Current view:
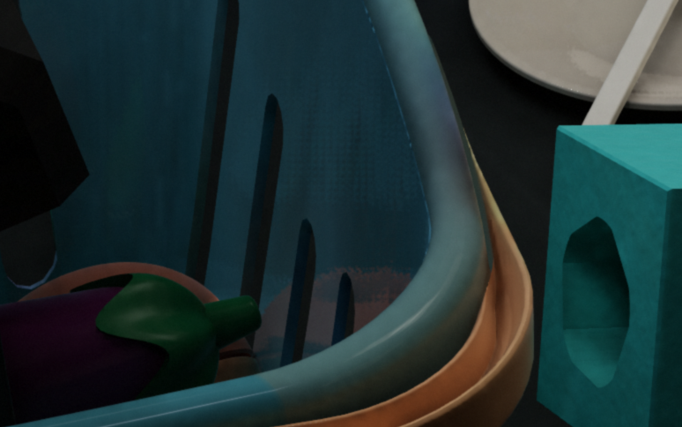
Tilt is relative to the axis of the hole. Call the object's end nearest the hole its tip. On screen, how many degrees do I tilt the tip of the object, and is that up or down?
17°, down
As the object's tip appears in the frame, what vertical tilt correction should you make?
Tip tilted down
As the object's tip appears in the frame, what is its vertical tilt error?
Tip tilted up
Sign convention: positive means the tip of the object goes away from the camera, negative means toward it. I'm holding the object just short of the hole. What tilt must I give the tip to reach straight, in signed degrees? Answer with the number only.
7
